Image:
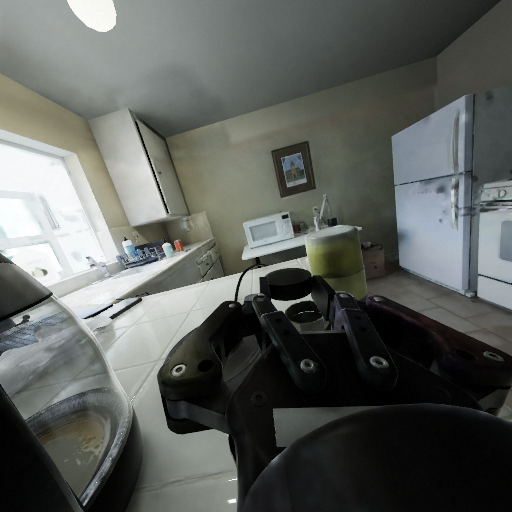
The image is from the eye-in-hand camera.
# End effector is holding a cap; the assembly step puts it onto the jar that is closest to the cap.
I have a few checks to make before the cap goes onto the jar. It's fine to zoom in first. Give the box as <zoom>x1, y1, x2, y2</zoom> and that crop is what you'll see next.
<zoom>240, 250, 350, 360</zoom>
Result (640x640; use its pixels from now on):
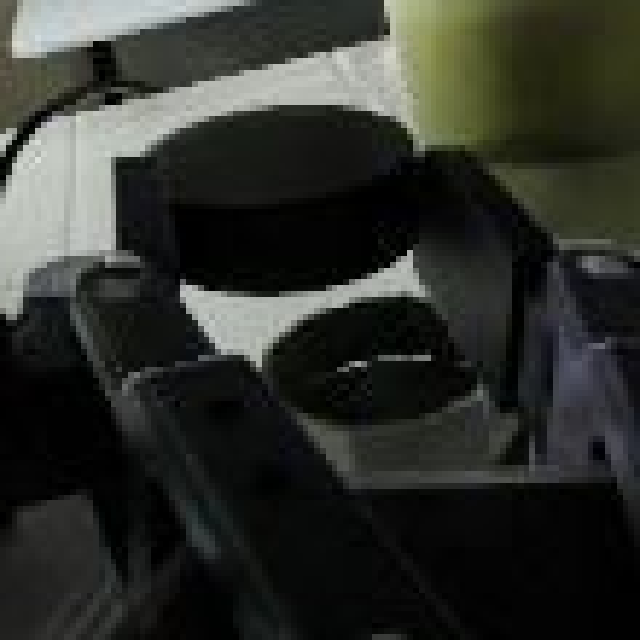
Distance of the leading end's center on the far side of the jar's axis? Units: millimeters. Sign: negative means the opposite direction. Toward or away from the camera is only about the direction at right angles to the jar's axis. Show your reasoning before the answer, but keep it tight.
Leading end at (281, 231), jar at (379, 355)
Gap along the axis ≈ 20.1 mm
Pushed straight on, it lands at (307, 340)
Its miss has a component of 27.2 px to the far side
Scale that way ≈ 3.37 px/mm
Offset = 27.2 / 3.37 = 8.1 mm
Final answer: 8.1
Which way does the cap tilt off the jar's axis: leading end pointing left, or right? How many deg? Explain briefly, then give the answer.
Leading end at (281, 231)
10 mm back along its center line: (273, 174)
If it were straight, that would be at (268, 174)
The difference has a component of 5.4 px right
At about 6.32 px/mm, that's 5.4 / 6.32 = 0.9 mm
Its top leans asin(0.9 / 10) = 5° that way, so its leading end points left
Final answer: left, 5°
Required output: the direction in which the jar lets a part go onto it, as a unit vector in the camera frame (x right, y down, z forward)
[0.25, 0.94, 0.22]
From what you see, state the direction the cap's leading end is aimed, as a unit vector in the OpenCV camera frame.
[0.17, 0.96, 0.24]
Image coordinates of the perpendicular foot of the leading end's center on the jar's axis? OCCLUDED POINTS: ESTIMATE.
(354, 240)
